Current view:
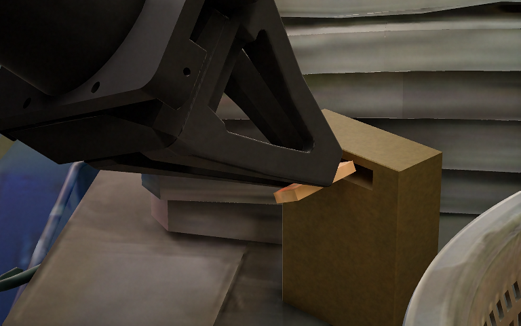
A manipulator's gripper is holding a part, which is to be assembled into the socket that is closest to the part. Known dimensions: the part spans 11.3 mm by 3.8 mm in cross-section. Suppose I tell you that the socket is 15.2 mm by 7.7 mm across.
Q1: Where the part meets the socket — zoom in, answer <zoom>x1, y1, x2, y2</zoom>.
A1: <zoom>260, 80, 420, 240</zoom>
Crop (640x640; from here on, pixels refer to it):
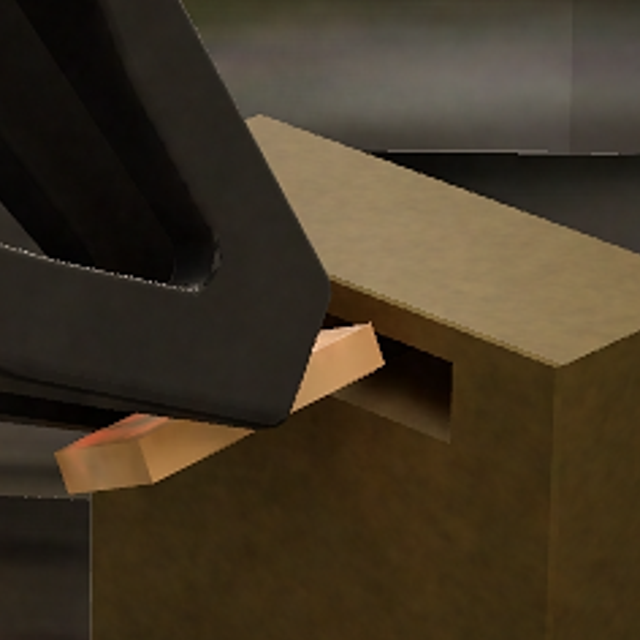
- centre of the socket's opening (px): (385, 376)
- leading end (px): (334, 350)
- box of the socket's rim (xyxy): [320, 310, 452, 443]
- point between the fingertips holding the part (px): (252, 365)
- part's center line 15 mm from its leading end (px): (214, 411)
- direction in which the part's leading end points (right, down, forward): [0.72, -0.34, 0.61]

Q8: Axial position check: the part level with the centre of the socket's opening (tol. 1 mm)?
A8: no
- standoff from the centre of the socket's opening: 3.0 mm
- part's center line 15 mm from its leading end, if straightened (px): (215, 403)
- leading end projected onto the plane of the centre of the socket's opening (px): (358, 340)

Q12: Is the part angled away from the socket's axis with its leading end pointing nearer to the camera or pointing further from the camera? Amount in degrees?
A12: 3° nearer

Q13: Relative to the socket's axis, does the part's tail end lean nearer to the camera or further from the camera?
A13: further

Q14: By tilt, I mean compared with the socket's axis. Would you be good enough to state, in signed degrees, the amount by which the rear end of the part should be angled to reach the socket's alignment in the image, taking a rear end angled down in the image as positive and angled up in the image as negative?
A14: -2°

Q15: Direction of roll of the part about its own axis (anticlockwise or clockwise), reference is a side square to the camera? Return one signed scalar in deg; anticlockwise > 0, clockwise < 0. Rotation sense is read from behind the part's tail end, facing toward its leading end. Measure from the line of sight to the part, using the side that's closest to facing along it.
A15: -12

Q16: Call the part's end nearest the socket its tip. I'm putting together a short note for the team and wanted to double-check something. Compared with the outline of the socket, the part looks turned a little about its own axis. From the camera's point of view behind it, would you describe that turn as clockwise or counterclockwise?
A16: Counterclockwise

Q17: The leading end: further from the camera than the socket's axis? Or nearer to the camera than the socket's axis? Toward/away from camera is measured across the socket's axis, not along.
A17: further

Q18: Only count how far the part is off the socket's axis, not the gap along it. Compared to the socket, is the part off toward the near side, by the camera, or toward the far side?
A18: Toward the far side, 1.4 mm.
